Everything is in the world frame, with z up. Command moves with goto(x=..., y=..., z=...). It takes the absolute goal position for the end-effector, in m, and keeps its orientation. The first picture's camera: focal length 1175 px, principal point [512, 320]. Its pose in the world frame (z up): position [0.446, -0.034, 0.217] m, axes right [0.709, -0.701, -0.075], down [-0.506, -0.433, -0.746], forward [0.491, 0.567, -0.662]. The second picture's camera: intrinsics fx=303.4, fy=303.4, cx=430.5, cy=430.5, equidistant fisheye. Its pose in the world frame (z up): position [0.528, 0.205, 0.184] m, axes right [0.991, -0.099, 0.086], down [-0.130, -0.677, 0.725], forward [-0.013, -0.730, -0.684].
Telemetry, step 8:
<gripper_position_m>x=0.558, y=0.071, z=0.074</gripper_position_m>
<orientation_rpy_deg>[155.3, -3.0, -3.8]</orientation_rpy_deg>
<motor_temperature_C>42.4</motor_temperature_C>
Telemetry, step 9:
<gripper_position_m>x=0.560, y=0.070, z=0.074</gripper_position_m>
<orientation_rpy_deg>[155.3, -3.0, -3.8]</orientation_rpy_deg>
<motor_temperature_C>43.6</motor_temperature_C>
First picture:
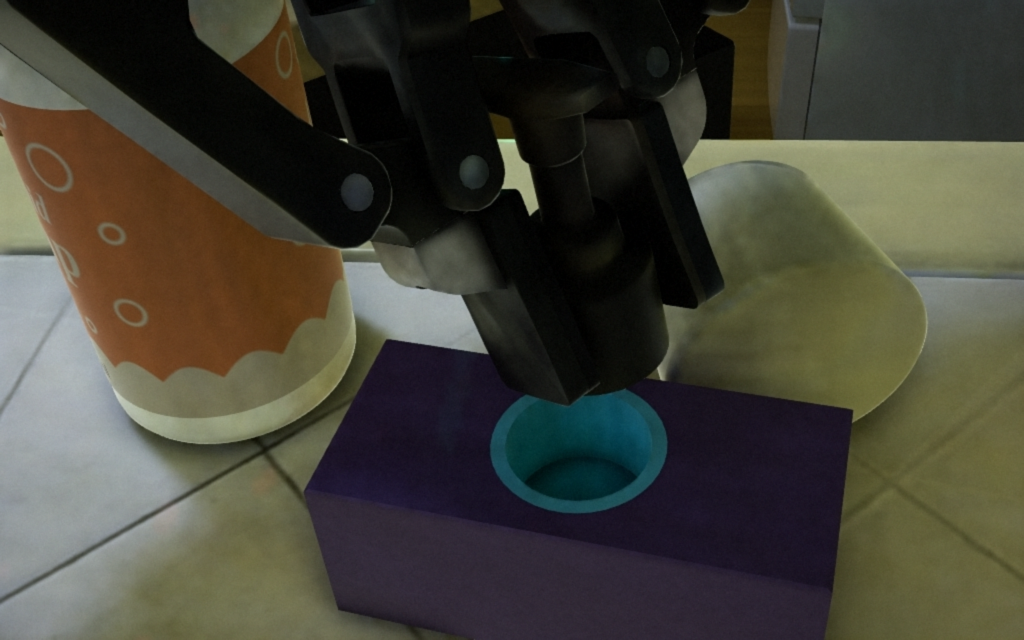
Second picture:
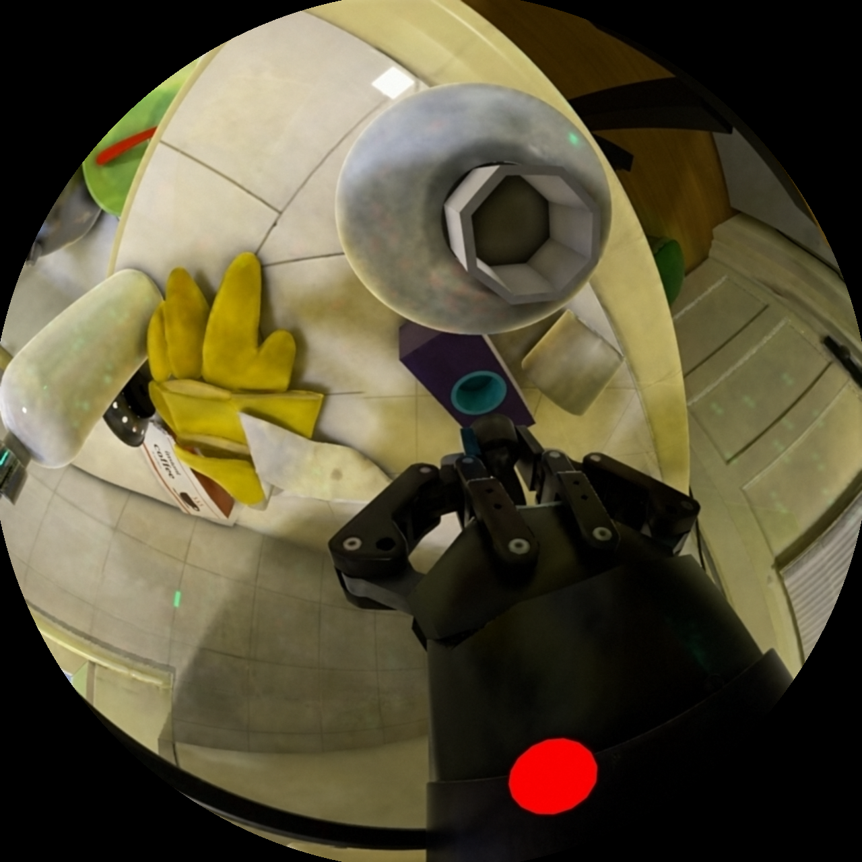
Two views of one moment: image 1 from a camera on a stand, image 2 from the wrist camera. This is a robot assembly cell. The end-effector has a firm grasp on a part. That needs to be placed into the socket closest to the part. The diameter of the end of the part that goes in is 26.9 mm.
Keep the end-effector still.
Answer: goto(x=0.560, y=0.070, z=0.074)
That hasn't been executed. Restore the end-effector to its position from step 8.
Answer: goto(x=0.558, y=0.071, z=0.074)
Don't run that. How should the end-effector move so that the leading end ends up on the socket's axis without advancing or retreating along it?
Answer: goto(x=0.559, y=0.075, z=0.074)
